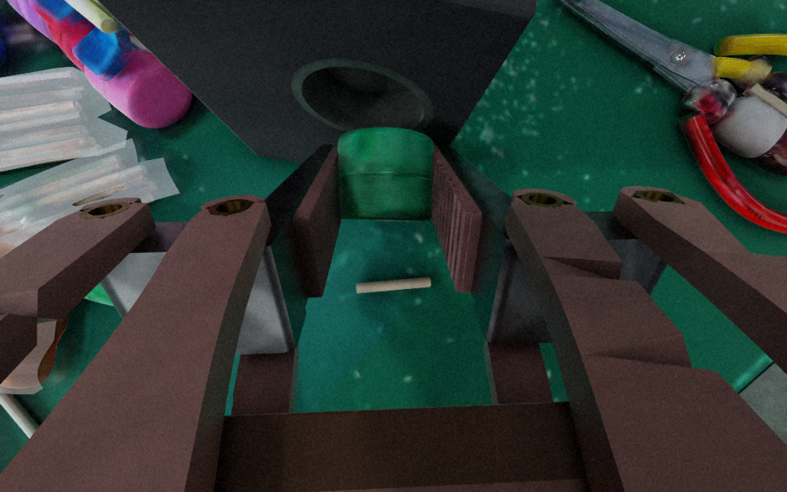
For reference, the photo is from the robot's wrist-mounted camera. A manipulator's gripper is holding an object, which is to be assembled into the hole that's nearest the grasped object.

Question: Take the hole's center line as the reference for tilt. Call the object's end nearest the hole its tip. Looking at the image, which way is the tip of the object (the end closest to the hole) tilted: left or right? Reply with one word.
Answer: left
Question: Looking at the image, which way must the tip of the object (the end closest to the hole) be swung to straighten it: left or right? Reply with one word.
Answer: right
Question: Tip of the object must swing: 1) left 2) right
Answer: 2
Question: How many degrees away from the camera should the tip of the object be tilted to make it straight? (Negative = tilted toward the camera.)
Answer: 8°
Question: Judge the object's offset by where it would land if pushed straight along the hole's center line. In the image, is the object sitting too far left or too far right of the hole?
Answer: Right
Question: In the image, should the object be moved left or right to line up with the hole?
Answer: Left
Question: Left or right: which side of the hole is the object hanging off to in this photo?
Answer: right
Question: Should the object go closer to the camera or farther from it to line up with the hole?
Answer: Closer
